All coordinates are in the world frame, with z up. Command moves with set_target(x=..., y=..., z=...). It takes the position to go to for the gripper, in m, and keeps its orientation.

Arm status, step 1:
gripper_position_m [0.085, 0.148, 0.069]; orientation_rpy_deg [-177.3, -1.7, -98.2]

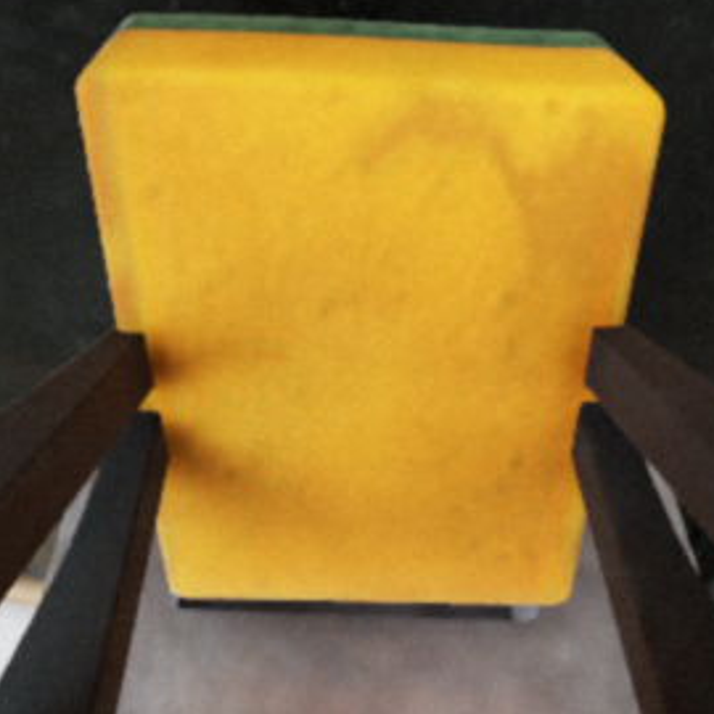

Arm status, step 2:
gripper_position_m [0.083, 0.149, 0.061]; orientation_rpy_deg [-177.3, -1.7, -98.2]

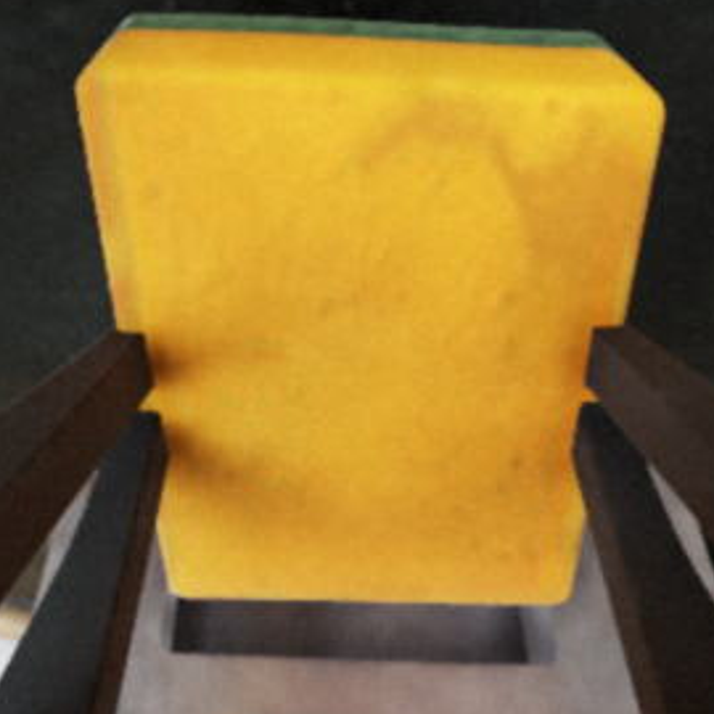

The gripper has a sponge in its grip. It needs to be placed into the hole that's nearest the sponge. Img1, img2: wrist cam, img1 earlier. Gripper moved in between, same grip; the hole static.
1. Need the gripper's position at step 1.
[0.085, 0.148, 0.069]
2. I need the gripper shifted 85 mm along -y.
set_target(x=0.083, y=0.064, z=0.061)
